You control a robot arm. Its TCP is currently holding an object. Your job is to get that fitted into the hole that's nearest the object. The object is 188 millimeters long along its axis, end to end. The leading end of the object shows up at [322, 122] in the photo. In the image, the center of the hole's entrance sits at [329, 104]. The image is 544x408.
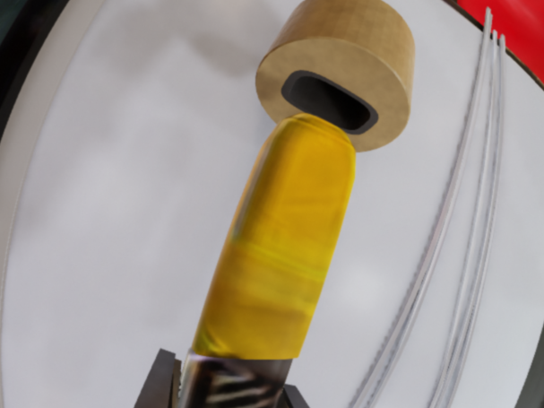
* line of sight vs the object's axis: 58.3 degrees
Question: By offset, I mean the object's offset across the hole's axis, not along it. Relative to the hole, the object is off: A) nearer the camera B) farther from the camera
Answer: A
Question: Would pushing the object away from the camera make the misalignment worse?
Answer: No
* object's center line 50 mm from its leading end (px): [270, 282]
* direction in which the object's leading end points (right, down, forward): [0.29, -0.90, 0.33]
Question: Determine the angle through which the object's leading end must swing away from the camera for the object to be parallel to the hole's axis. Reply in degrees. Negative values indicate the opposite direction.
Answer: 7.7
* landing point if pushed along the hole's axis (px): [335, 85]
